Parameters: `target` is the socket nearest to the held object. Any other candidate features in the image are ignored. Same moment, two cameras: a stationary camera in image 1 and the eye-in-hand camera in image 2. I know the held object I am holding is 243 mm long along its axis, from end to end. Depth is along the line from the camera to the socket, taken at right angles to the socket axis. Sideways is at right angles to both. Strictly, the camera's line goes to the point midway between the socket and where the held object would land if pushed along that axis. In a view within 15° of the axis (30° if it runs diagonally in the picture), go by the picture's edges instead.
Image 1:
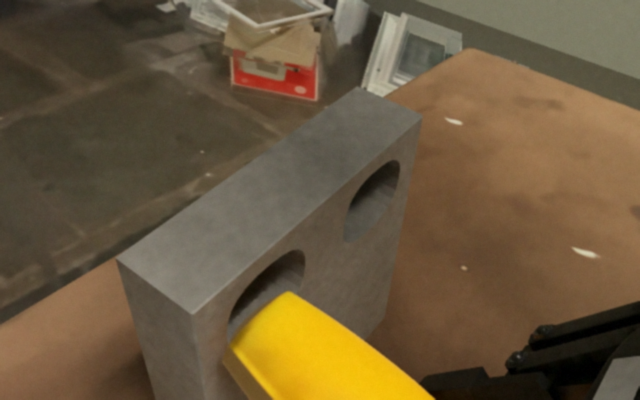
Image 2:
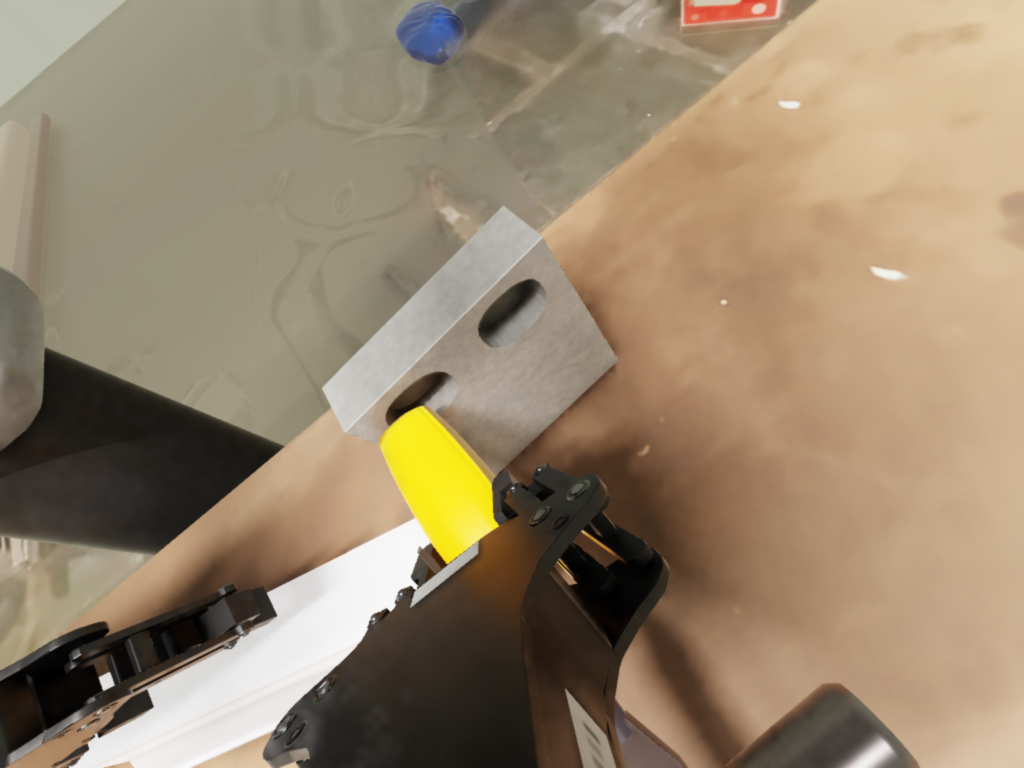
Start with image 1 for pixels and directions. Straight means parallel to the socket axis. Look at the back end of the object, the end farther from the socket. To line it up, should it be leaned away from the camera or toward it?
Toward it
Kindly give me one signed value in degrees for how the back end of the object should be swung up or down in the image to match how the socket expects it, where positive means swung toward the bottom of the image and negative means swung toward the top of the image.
-7°
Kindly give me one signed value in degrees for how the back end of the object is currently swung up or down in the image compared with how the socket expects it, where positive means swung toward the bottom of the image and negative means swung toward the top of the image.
+7°
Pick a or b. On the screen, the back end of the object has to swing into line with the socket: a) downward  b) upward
b
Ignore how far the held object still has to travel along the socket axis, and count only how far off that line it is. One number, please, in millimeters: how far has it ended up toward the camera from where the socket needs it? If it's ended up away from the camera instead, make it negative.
+8.2 mm
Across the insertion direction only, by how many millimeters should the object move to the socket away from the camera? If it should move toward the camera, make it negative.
+8.2 mm
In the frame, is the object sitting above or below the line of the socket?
Below
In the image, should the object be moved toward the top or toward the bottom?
Top
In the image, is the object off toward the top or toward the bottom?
Bottom
